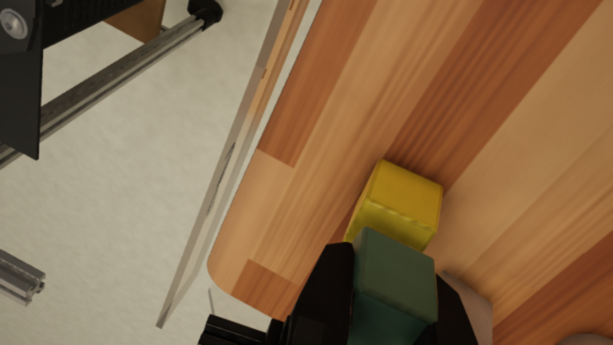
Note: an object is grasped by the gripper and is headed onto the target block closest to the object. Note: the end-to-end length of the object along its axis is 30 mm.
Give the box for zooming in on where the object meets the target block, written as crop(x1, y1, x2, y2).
crop(260, 95, 510, 345)
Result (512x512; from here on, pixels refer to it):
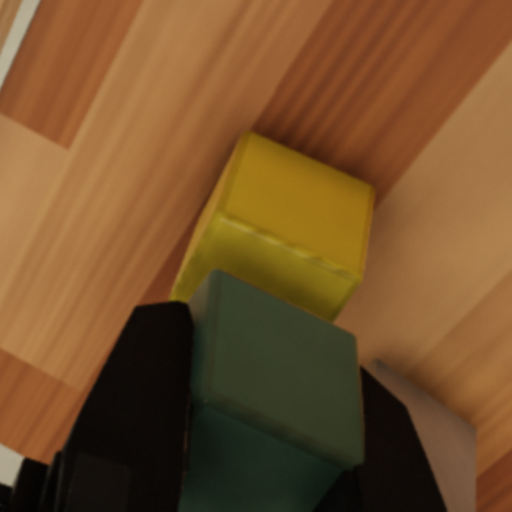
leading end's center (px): (245, 347)
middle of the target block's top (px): (258, 297)
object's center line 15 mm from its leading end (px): (240, 413)
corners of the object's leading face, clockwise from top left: (214, 261), (361, 333), (273, 425), (137, 361)
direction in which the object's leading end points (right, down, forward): [0.17, -0.56, 0.81]
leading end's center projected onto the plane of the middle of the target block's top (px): (259, 297)
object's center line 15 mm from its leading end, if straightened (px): (227, 411)
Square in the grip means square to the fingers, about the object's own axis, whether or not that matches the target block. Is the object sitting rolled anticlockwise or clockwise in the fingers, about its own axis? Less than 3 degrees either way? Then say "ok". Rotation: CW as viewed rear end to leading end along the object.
clockwise
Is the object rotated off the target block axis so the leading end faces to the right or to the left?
left
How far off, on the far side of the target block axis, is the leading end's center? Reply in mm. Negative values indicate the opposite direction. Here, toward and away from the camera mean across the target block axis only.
0
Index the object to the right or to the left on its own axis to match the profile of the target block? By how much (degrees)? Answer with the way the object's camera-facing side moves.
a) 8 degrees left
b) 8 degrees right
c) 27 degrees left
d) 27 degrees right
a
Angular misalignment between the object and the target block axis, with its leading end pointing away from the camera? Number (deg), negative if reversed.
1
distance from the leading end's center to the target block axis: 0 mm
